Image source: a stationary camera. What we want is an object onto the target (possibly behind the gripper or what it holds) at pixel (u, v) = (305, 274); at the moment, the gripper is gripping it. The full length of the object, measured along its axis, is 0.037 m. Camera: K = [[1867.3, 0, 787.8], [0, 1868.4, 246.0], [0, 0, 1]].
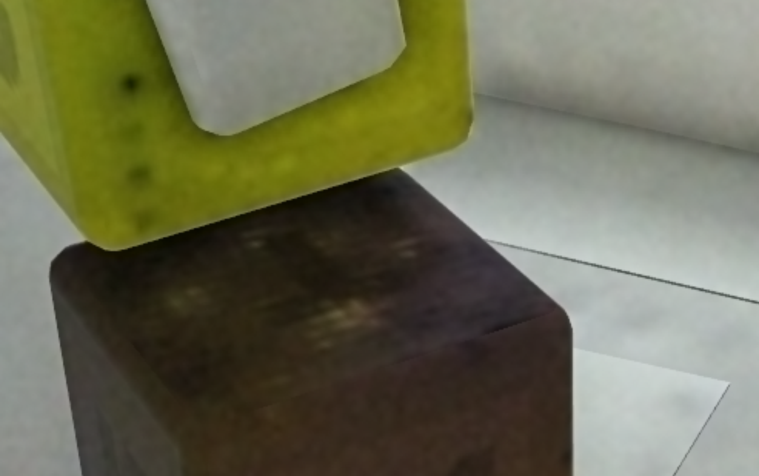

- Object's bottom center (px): x=221, y=127
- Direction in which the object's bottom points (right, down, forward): [-0.03, 0.85, 0.52]
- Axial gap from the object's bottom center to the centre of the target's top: 8.0 mm
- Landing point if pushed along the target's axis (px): x=229, y=201
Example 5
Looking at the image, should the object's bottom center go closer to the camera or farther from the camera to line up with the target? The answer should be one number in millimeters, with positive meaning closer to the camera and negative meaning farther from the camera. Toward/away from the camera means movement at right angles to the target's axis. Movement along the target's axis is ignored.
15.2
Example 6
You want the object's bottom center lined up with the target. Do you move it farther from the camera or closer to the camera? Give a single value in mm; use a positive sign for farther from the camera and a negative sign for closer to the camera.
-15.2
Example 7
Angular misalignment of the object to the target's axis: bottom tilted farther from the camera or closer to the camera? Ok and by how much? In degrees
Farther, 1 deg
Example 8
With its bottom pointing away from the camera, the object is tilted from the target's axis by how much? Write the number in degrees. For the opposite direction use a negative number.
1
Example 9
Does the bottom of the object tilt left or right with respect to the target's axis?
Right
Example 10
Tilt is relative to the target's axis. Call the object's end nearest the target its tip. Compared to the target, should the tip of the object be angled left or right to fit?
Left.
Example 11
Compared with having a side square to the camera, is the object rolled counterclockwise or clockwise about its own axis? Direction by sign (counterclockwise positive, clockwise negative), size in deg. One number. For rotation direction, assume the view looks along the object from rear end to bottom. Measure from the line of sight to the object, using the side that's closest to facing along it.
18
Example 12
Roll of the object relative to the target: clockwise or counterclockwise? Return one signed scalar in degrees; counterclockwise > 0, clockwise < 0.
0
